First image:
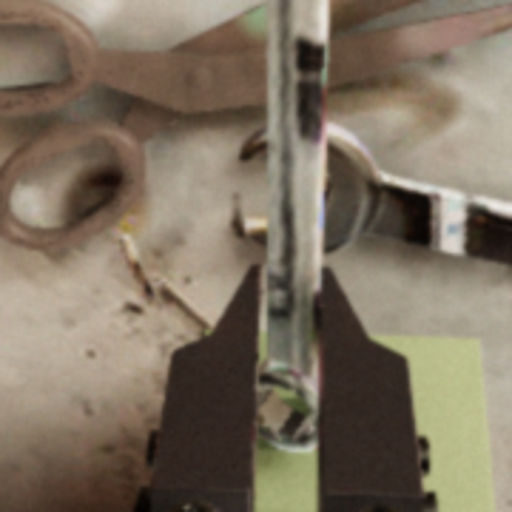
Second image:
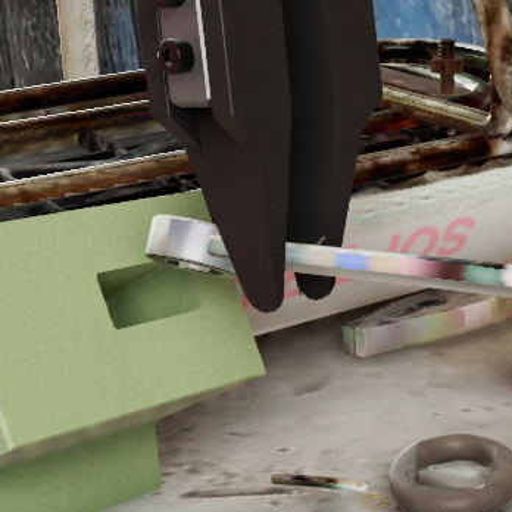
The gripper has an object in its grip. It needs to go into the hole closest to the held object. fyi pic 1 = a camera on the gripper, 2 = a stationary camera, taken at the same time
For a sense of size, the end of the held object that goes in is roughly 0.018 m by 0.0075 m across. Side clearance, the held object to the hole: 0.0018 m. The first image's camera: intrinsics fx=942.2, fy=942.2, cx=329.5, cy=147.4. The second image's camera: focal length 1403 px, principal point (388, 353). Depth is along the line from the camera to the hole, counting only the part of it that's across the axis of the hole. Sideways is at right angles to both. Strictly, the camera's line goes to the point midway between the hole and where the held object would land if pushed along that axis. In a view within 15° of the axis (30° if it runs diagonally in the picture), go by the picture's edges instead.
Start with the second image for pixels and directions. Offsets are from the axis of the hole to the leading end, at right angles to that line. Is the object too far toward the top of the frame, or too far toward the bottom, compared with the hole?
Too far toward the top

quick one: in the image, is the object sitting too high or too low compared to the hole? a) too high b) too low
a

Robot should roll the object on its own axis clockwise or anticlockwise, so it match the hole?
anticlockwise

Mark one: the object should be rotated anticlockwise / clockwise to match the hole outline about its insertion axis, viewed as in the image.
anticlockwise

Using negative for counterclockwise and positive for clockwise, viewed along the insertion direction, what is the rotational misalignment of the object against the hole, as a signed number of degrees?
+22°

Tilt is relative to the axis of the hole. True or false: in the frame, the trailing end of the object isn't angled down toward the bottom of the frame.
False

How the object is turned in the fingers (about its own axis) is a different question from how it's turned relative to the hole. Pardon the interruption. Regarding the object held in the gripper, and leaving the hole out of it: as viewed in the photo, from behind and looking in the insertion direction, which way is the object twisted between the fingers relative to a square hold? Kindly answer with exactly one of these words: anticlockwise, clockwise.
clockwise

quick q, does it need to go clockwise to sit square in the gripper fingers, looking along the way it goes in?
no
